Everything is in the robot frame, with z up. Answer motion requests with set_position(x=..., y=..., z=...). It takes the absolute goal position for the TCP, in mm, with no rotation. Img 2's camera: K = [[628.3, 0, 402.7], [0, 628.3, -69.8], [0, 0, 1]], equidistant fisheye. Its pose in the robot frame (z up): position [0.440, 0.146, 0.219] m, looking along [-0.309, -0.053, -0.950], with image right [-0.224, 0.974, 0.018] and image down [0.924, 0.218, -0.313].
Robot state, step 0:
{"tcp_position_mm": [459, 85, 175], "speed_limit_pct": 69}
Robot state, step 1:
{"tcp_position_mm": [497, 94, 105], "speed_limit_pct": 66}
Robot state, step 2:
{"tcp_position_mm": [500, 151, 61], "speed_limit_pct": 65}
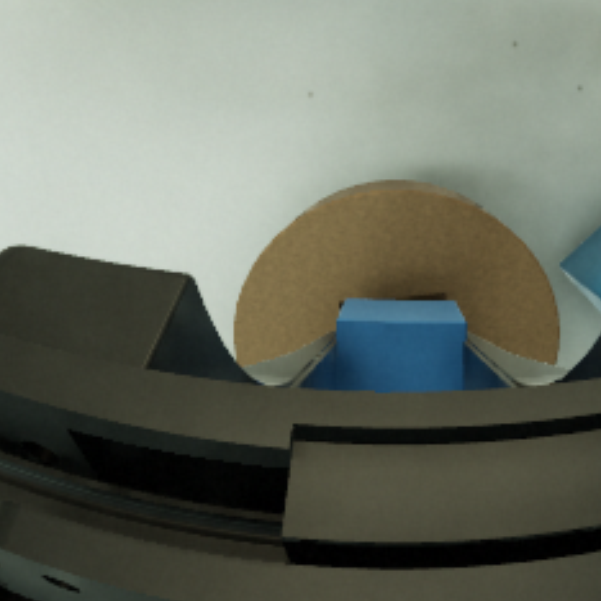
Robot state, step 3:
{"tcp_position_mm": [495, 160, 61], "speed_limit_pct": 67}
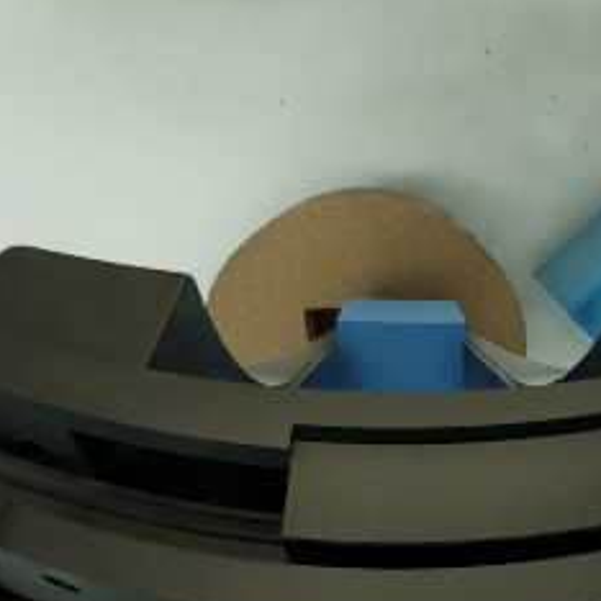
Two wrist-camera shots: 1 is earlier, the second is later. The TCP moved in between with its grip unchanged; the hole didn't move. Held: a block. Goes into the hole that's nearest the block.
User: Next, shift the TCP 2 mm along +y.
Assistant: set_position(x=495, y=162, z=61)
